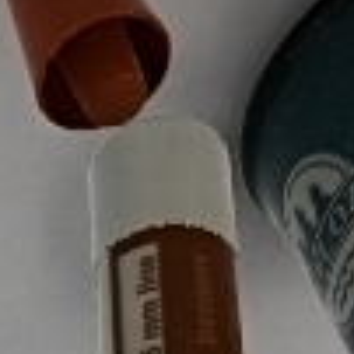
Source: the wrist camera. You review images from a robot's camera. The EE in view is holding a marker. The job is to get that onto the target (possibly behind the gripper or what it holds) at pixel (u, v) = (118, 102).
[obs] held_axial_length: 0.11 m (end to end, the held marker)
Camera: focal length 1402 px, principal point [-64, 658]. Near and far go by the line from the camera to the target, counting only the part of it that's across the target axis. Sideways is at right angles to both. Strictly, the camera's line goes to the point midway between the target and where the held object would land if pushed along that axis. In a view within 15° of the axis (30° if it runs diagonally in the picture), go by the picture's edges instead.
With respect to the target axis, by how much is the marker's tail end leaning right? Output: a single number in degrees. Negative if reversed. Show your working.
Leading end at [157, 162]
20 mm back along its center line: [167, 292]
If it were straight, that would be at [215, 278]
The difference has a component of 48.5 px left
At about 8.51 px/mm, that's 48.5 / 8.51 = 5.7 mm
Its tail end leans asin(5.7 / 20) = 17° that way, so its leading end points right
Answer: -17
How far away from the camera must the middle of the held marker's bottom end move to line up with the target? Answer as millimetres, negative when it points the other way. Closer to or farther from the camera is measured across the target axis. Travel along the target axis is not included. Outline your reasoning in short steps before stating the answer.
Leading end at [157, 162], target at [118, 102]
Gap along the axis ≈ 10.5 mm
Pushed straight on, it lands at [130, 106]
Its miss has a component of 9.5 px away from the camera
Scale that way ≈ 5.36 px/mm
Offset = 9.5 / 5.36 = 1.8 mm
Answer: -1.8
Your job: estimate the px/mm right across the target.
8.0
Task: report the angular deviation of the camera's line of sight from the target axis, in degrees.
47 deg
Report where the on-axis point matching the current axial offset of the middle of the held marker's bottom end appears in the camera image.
[145, 159]
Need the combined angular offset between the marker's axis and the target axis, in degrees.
17 deg
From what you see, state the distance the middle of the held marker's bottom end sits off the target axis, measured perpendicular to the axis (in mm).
2.1 mm
